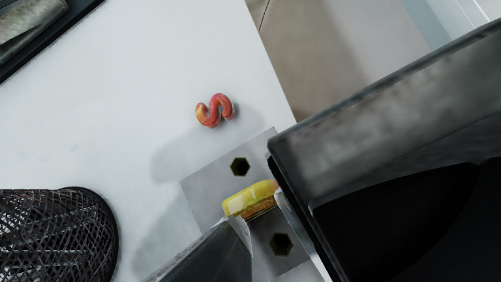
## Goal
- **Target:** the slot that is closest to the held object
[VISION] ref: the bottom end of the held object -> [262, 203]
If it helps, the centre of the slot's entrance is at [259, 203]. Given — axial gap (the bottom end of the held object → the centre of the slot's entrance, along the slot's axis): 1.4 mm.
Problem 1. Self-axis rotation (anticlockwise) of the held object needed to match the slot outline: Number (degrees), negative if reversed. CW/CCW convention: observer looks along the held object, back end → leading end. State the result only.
2
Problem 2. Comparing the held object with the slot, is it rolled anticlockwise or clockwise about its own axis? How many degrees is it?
2° clockwise
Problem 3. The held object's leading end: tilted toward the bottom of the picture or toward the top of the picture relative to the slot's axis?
down
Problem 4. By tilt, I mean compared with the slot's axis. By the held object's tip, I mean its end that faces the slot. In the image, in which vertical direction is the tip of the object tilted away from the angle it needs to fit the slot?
Down
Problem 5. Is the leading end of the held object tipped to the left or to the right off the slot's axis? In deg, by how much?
10° right
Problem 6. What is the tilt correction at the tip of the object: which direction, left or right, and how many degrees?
Left, 10°
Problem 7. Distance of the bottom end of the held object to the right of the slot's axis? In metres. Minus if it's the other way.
0.0016
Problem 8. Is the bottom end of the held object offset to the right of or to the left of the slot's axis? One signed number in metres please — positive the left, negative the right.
-0.0016
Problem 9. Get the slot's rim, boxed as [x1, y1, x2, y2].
[230, 180, 289, 227]
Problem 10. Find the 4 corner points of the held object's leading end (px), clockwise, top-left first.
[238, 207], [280, 185], [287, 198], [244, 221]
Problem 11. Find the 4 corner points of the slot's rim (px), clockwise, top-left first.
[230, 207], [278, 180], [289, 199], [240, 227]
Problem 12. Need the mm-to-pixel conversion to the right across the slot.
2.0
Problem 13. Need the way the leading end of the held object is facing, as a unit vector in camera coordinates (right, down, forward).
[0.34, 0.38, 0.86]
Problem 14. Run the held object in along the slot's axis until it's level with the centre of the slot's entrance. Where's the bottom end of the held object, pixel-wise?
[262, 202]
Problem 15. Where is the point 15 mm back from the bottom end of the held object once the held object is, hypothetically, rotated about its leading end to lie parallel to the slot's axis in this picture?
[257, 205]
